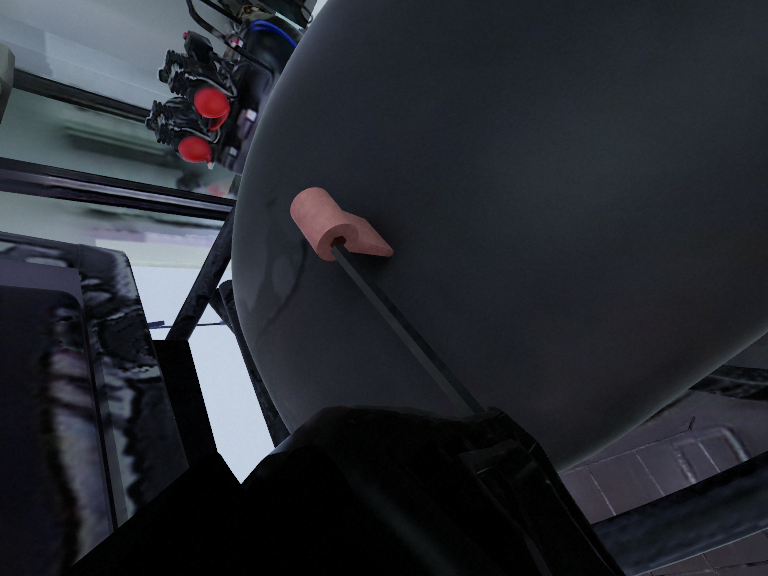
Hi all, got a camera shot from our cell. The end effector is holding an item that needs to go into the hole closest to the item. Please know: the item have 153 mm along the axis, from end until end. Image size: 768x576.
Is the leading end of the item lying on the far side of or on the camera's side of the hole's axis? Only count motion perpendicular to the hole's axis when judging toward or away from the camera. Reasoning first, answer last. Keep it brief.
Leading end at (337,249), hole at (338,242)
Gap along the axis ≈ 4.2 mm
Pushed straight in, it lands at (332,242)
Its miss has a component of 4.5 px towards the camera
Scale that way ≈ 1.92 px/mm
Offset = 4.5 / 1.92 = 2.3 mm
So: camera's side
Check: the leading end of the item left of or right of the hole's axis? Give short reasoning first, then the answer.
Leading end at (337,249), hole at (338,242)
Gap along the axis ≈ 4.2 mm
Pushed straight in, it lands at (332,242)
Its miss has a component of 4.5 px left
Scale that way ≈ 2.85 px/mm
Offset = 4.5 / 2.85 = 1.6 mm
So: left
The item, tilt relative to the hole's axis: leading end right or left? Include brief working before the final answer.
Leading end at (337,249)
50 mm back along its center line: (428,359)
If it were straight, that would be at (422,363)
The difference has a component of 7.3 px right
At about 3.68 px/mm, that's 7.3 / 3.68 = 2.0 mm
Its rear end leans asin(2.0 / 50) = 2° that way, so its leading end points left
So: left
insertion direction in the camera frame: [-0.53, -0.67, 0.52]
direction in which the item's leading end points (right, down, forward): [-0.56, -0.65, 0.51]
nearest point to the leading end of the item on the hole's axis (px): (344,250)
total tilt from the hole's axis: 2 degrees
